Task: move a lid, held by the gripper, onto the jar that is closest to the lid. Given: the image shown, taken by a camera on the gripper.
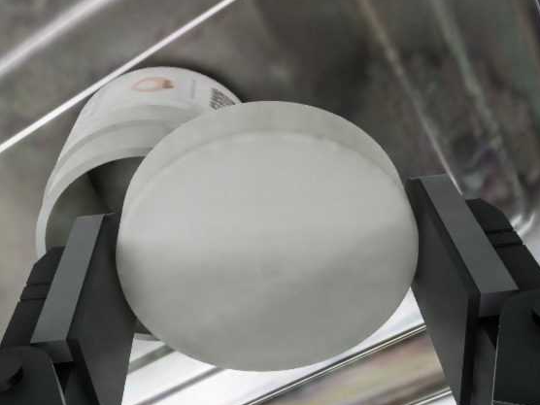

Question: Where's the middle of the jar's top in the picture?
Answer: (152, 253)
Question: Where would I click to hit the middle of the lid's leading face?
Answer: (264, 231)
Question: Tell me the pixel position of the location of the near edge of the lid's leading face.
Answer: (279, 100)
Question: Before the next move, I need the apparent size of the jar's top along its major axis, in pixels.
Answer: 233
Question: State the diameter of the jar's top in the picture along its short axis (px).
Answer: 192
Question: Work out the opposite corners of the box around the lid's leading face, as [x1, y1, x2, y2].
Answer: [123, 100, 405, 333]
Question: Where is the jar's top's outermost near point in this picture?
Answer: (152, 146)
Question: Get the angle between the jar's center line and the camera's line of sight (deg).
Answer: 33
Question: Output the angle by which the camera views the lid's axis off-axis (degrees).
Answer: 36
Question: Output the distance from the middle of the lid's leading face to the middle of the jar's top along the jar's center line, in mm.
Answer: 4.7
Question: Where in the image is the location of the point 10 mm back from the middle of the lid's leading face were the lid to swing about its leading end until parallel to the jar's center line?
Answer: (267, 261)
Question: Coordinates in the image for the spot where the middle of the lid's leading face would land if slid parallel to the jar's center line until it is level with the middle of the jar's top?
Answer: (263, 219)
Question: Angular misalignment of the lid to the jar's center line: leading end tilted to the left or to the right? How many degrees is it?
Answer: 1° left
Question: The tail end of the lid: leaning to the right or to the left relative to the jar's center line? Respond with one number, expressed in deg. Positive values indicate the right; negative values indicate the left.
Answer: 1
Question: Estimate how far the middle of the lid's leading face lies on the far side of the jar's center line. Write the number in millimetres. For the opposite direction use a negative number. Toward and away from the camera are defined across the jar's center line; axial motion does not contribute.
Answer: -9.1
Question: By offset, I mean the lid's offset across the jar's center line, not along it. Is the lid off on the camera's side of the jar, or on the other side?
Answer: the camera's side
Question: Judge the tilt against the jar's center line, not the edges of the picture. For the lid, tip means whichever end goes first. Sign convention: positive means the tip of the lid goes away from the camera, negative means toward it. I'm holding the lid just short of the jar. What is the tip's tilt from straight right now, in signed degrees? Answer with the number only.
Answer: -4
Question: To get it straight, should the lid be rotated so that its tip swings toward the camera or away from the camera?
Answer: Away from the camera
